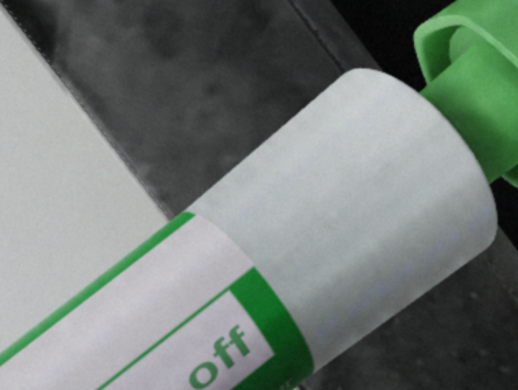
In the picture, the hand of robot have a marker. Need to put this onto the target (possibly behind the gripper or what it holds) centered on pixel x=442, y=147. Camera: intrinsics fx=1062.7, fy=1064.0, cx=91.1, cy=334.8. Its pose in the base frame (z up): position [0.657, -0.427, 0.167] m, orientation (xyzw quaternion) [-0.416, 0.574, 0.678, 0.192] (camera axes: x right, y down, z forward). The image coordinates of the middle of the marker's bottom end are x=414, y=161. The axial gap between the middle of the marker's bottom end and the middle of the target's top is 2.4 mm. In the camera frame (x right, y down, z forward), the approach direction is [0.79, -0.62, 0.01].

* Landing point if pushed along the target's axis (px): x=436, y=143
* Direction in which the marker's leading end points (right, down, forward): [0.79, -0.61, 0.09]

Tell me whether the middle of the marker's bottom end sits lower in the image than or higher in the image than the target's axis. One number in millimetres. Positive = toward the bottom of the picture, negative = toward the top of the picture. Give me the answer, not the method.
-0.6
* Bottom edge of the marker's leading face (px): x=486, y=248

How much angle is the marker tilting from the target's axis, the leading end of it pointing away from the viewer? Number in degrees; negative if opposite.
+5

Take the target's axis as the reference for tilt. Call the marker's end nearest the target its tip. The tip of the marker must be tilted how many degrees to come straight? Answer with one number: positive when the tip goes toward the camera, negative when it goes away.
+5°

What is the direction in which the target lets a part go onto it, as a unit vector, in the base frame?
[0.00, 0.00, -1.00]

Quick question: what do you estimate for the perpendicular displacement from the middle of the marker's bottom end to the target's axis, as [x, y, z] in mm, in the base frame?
[-0.3, -0.8, 0.0]

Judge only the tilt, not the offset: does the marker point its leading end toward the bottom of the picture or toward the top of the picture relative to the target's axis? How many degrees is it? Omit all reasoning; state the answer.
0°

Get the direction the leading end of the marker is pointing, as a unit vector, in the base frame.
[-0.04, 0.08, -1.00]
